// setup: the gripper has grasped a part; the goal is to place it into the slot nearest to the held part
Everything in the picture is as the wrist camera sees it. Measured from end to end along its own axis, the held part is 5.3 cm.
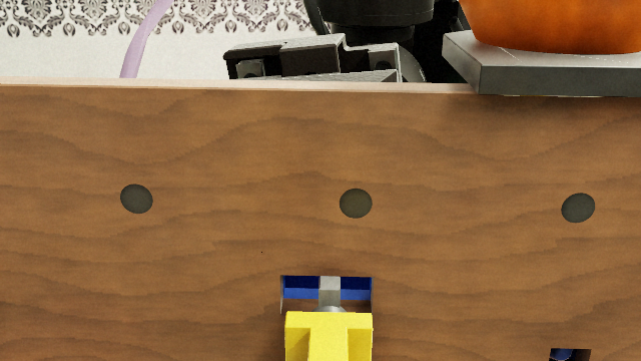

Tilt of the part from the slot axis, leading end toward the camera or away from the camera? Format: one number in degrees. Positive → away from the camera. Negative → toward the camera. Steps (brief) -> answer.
If it were straight, the part would be seen about 35° from end-on
It's seen about 40° from end-on
Its tail end leans 40 - 35 = 5° away from the camera, so its leading end points toward the camera
Answer: -5
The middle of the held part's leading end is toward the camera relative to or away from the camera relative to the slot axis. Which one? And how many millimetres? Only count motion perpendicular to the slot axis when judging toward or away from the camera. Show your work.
Leading end at (329,308), slot at (326,296)
Gap along the axis ≈ 1.0 mm
Pushed straight in, it lands at (329,305)
Its miss has a component of 9.2 px away from the camera
Scale that way ≈ 4.35 px/mm
Offset = 9.2 / 4.35 = 2.1 mm
Answer: away, 2.1 mm
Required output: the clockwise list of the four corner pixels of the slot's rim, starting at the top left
(280,275), (373,277), (371,316), (281,314)
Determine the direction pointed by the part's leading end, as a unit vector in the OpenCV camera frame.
[0.02, -0.48, 0.88]
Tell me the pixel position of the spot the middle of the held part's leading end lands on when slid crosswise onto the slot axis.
(326,299)
